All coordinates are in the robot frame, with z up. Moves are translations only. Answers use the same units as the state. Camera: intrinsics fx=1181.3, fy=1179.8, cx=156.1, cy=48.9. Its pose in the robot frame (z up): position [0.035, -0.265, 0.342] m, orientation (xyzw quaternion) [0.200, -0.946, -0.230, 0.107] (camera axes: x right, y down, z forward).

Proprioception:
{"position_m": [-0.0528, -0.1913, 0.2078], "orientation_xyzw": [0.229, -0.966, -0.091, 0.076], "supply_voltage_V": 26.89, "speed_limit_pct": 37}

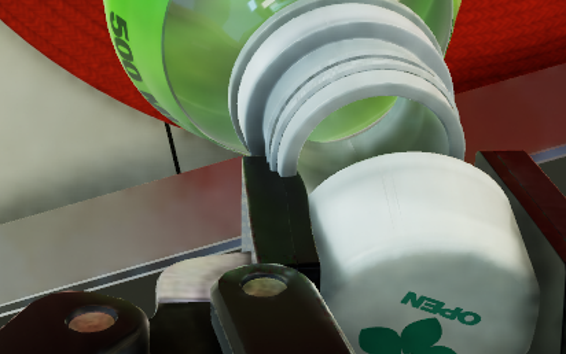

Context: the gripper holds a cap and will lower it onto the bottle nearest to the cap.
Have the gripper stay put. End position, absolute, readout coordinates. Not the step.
[-0.0528, -0.1913, 0.2078]
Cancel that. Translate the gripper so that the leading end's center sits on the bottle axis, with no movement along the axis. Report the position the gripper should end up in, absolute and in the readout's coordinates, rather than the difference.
[-0.0470, -0.1972, 0.2078]
